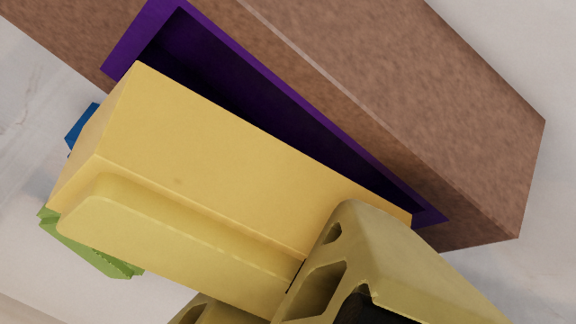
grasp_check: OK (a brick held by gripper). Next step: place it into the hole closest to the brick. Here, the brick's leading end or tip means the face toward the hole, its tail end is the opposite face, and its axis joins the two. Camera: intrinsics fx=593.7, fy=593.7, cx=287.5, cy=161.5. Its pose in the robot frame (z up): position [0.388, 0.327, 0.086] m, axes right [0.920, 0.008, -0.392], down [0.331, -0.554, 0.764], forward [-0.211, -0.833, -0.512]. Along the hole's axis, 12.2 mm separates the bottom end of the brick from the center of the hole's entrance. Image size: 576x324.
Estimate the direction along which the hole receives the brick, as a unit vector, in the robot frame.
[0.00, 0.00, -1.00]

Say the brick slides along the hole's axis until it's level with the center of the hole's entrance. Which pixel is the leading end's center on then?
[272, 127]

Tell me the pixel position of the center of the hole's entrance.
[268, 142]

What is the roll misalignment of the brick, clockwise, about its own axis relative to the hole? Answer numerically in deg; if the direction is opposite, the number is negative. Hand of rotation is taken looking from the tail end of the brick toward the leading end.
0

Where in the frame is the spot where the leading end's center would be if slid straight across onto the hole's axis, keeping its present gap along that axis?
[245, 184]

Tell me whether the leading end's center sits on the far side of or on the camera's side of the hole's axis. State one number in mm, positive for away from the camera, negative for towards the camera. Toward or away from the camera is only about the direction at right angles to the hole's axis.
-6.1

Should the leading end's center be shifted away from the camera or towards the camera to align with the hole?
away

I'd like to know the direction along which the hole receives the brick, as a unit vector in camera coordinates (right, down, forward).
[0.39, -0.76, 0.51]

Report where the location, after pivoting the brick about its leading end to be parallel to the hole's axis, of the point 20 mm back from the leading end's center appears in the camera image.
[203, 251]

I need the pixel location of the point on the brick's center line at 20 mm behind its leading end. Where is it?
[222, 258]

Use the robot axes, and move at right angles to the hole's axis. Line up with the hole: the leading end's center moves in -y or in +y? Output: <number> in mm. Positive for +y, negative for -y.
-6.1

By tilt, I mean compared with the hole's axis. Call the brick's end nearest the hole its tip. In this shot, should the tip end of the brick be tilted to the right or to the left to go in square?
It should be tilted to the right.

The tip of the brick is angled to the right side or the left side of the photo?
It is angled to the left side.

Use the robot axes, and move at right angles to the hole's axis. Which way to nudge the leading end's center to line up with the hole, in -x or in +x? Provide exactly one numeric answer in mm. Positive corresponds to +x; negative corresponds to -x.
-1.0

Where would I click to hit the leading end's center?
[248, 170]

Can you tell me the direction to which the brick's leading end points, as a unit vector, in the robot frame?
[-0.18, 0.06, -0.98]

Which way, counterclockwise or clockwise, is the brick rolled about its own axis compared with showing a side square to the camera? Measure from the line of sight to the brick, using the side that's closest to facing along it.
clockwise

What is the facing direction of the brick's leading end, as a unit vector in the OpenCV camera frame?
[0.22, -0.84, 0.49]

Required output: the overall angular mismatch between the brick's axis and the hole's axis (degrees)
11 degrees
